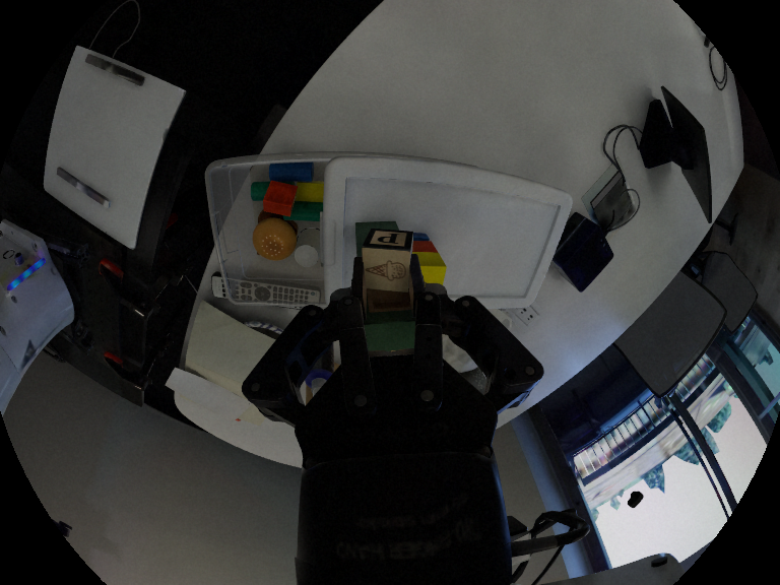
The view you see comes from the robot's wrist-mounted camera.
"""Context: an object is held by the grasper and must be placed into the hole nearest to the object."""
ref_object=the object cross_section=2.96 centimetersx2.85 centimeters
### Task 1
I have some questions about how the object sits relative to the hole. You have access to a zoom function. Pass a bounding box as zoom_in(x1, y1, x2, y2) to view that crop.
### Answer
zoom_in(340, 220, 460, 340)
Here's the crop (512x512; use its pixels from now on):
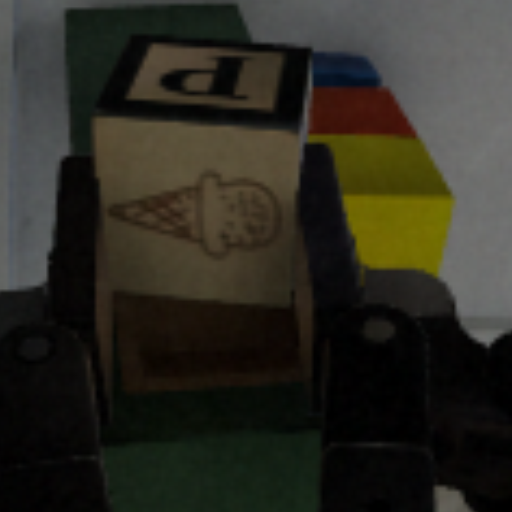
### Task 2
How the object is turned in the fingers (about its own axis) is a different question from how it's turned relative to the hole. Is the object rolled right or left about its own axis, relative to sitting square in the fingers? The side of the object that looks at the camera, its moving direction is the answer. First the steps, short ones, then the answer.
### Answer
Across its leading end, its midline runs from (116, 242) to (297, 259)
Square in the fingers, that would run from (114, 251) to (297, 250)
So it's rolled about 10° left
So: Left
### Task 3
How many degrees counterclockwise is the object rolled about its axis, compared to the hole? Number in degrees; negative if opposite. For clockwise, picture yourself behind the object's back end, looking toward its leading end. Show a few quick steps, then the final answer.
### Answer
Across its leading end, its midline runs from (116, 242) to (297, 259)
Matched to the hole, that would run from (115, 256) to (296, 246)
So it's rolled about 16° clockwise
So: -16
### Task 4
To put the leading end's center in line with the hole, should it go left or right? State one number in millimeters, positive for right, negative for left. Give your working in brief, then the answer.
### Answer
Leading end at (206, 251), hole at (229, 316)
Gap along the axis ≈ 13.0 mm
Pushed straight in, it lands at (205, 316)
Its miss has a component of 24.1 px left
Scale that way ≈ 6.0 px/mm
Offset = 24.1 / 6.0 = 4.0 mm
So: +4.0
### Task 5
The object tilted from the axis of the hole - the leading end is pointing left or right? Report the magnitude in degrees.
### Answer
0 degrees
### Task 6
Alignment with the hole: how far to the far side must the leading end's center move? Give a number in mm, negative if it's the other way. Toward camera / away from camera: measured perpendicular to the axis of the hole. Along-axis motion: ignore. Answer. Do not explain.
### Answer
+0.2
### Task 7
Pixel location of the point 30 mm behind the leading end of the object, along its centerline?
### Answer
(210, 81)
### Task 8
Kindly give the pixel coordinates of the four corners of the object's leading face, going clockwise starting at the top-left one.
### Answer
(133, 199), (304, 214), (290, 311), (97, 292)
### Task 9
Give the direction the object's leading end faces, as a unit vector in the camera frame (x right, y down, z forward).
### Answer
[-0.02, 0.81, 0.58]
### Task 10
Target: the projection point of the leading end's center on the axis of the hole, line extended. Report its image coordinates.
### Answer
(231, 251)
